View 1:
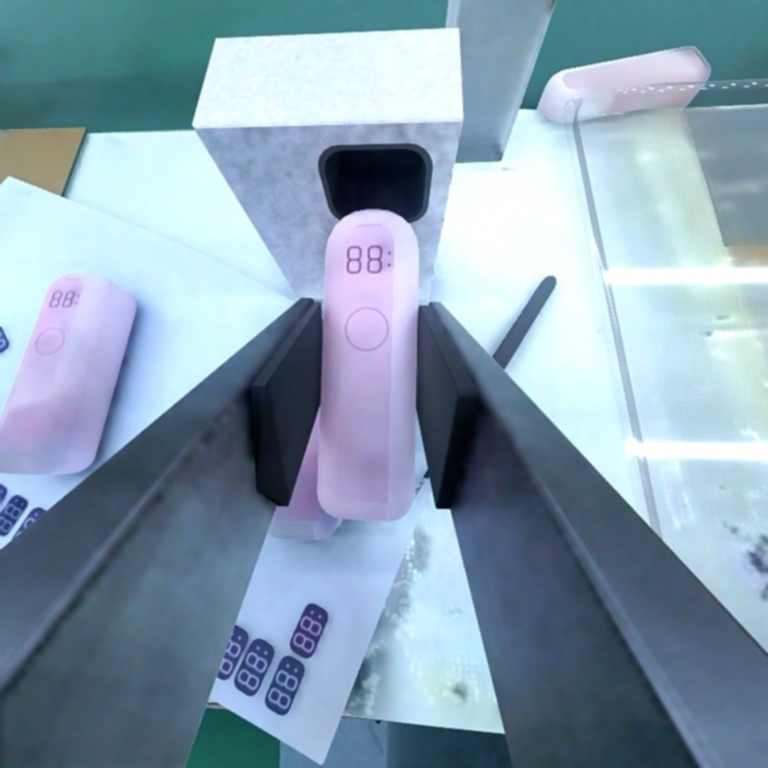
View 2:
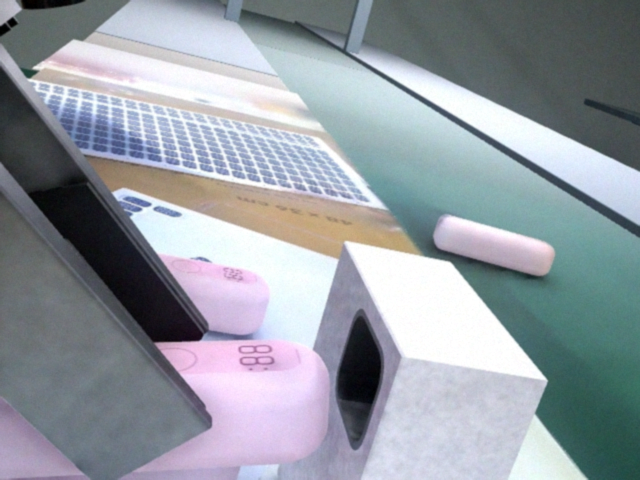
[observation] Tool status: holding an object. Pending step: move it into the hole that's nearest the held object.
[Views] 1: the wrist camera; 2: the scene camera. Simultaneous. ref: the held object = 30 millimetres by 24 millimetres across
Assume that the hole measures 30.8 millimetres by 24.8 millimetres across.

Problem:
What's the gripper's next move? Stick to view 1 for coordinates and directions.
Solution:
Swing the object's back end 12 degrees towards the camera, pivoting on its leading end. Turn it 2 degrees clockwise, as seen from its back end. Move the object 8 mm towards the camera. Then push it straight in.
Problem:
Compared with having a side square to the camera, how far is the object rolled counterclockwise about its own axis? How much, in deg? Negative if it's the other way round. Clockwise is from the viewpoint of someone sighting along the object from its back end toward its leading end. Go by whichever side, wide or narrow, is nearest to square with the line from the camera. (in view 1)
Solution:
8
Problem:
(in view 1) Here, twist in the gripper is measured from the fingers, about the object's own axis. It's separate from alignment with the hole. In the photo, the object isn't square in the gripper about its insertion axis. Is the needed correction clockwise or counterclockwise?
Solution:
Clockwise
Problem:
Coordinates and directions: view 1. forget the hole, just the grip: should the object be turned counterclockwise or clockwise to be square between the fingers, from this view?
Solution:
clockwise
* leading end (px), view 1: [375, 223]
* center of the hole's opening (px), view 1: [376, 189]
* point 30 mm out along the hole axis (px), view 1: [372, 270]
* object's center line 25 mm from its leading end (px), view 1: [373, 295]
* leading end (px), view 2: [327, 397]
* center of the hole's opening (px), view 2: [357, 376]
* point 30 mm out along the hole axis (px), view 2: [242, 358]
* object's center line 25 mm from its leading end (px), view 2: [229, 401]
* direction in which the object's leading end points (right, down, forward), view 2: [0.99, -0.01, 0.16]
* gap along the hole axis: 6 mm
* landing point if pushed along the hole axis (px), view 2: [348, 400]
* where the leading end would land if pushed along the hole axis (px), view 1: [376, 209]
